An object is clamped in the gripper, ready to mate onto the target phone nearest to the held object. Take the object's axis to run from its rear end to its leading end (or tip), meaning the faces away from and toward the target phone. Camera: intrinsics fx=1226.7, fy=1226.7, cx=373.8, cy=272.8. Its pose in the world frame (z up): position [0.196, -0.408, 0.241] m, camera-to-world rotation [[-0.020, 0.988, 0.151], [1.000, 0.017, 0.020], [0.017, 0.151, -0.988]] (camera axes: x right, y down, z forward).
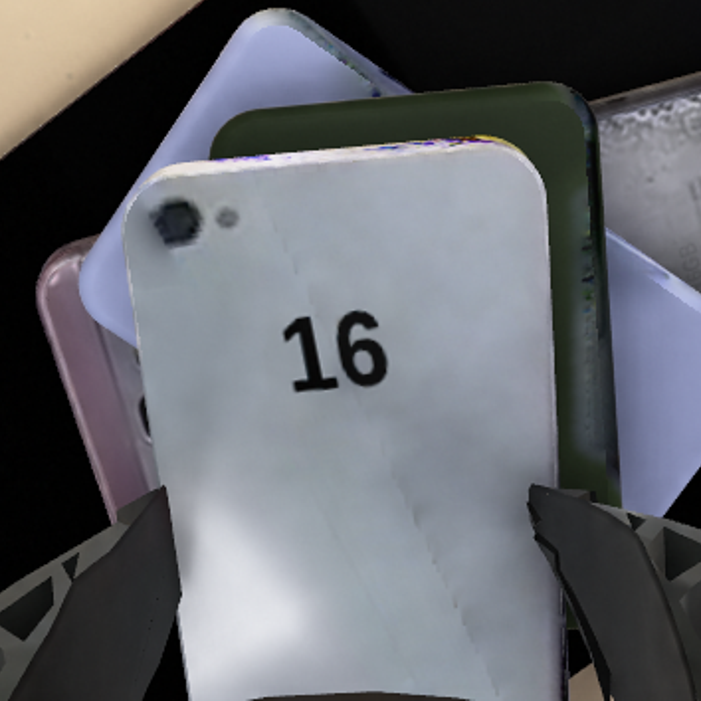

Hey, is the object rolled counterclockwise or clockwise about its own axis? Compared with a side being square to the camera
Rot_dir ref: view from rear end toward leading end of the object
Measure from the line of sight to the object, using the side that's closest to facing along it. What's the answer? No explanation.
counterclockwise
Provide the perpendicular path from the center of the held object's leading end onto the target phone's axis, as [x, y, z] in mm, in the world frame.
[-14.5, 10.5, 0.0]
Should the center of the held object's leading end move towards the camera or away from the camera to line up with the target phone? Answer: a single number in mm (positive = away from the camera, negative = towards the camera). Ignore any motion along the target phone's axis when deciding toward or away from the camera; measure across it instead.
-12.9
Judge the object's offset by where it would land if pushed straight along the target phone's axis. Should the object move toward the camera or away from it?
toward
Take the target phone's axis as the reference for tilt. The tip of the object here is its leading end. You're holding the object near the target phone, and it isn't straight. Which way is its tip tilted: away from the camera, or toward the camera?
toward
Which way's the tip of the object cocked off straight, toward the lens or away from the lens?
Toward
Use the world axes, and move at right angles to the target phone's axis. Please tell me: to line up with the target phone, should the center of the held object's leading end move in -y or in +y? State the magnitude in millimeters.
10.5 mm +y
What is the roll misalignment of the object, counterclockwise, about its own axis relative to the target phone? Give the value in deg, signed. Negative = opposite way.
0
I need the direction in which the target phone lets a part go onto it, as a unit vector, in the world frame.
[0.00, 0.00, -1.00]
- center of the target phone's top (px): [424, 380]
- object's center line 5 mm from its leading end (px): [363, 522]
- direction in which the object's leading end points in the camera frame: [-0.02, -0.27, 0.96]
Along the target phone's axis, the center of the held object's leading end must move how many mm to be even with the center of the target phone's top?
Can't tell exactly when looking along the axis: about 17 to 39 mm. A side view would settle it.
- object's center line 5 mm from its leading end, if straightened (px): [363, 518]
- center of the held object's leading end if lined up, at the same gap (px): [433, 416]
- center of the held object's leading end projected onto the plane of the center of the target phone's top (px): [362, 461]
